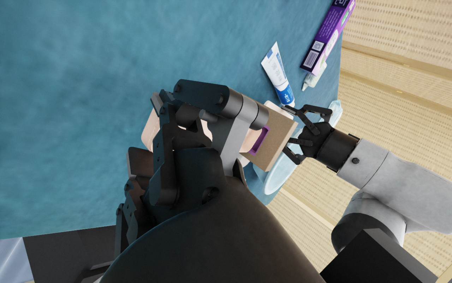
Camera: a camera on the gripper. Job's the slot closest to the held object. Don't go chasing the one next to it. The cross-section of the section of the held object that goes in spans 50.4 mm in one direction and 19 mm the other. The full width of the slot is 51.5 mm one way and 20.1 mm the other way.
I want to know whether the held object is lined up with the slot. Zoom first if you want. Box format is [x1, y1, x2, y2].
[200, 90, 300, 190]
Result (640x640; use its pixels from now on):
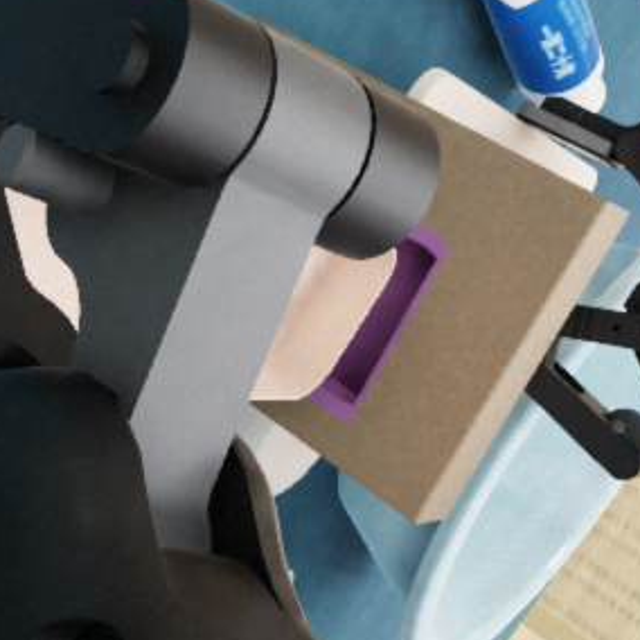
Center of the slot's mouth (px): (367, 315)
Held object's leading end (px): (336, 307)
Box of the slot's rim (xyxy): [299, 221, 439, 408]
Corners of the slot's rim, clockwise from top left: (383, 221), (439, 254), (351, 408), (299, 372)
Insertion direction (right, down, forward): [0.55, 0.06, 0.83]
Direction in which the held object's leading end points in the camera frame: [0.55, 0.04, 0.83]
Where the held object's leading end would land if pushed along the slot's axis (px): (384, 315)
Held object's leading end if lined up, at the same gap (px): (317, 307)
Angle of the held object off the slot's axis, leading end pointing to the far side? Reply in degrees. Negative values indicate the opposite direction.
0
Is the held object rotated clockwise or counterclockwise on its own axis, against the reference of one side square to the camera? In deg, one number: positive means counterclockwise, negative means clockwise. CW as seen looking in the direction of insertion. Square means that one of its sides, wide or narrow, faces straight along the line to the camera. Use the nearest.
-28
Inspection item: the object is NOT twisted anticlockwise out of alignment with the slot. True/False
True
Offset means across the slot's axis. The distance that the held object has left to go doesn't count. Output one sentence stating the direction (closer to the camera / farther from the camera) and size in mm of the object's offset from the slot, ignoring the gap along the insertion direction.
The object is 5.4 mm closer to the camera.
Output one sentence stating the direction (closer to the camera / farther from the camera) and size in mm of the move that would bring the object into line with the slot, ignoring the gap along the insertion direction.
Move it 5.4 mm farther from the camera.
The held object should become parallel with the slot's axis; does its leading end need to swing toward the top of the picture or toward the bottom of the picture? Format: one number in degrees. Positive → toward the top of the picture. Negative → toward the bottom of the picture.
-1
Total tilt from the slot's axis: 1°
